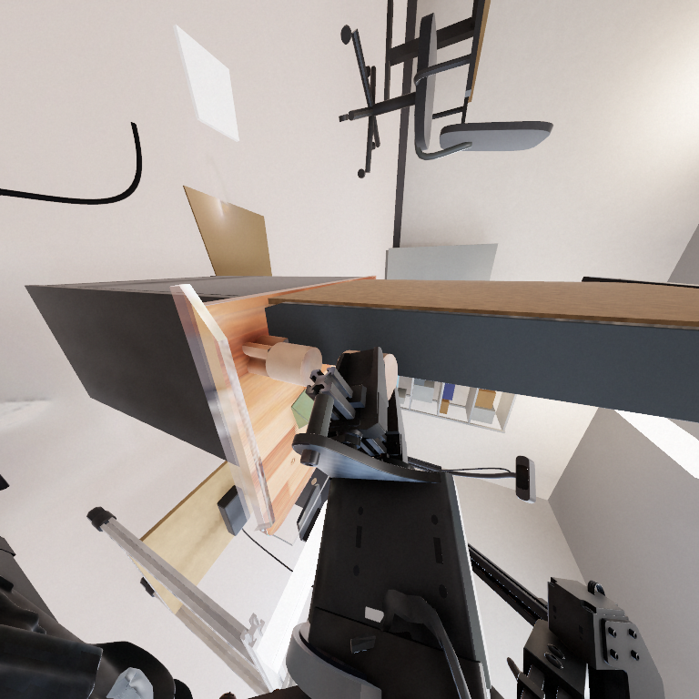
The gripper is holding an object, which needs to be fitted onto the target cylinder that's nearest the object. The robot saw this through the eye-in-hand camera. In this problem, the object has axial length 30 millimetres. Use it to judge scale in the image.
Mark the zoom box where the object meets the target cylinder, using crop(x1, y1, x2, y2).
crop(270, 270, 440, 440)
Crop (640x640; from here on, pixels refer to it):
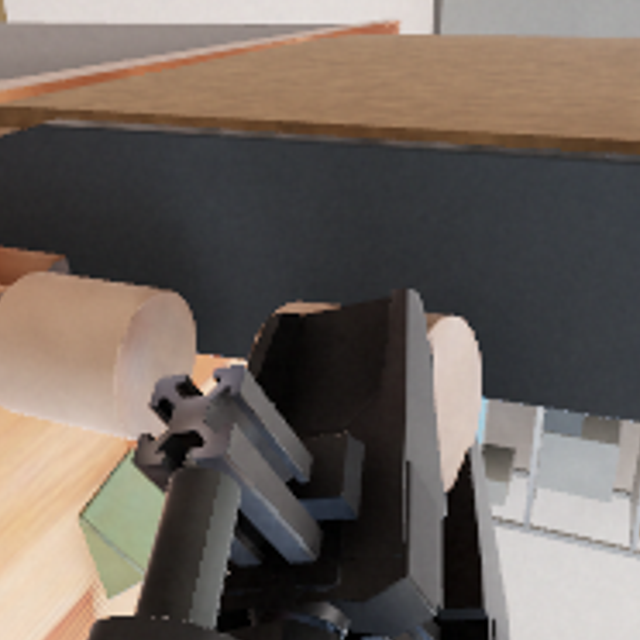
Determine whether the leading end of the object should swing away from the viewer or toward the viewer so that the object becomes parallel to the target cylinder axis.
toward
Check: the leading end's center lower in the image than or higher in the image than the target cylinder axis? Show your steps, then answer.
Leading end at (293, 381), target cylinder at (159, 365)
Gap along the axis ≈ 27.5 mm
Pushed straight on, it lands at (161, 357)
Its miss has a component of 9.2 px toward the top of the picture
Scale that way ≈ 5.23 px/mm
Offset = 9.2 / 5.23 = 1.8 mm
Answer: higher
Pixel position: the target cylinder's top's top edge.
(174, 290)
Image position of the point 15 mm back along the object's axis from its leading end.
(364, 393)
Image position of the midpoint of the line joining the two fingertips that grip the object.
(386, 368)
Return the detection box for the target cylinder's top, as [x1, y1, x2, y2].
[113, 290, 196, 441]
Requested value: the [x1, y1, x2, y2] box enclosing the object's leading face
[242, 302, 336, 460]
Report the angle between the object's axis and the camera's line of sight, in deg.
55
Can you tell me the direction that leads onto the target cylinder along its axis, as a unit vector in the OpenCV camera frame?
[-0.92, -0.13, 0.36]
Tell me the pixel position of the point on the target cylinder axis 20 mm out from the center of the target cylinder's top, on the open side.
(253, 383)
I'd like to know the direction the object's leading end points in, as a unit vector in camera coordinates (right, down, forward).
[-0.81, -0.07, 0.58]
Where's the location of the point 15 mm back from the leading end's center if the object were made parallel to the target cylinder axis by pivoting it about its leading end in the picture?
(373, 396)
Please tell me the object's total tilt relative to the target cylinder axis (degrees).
15
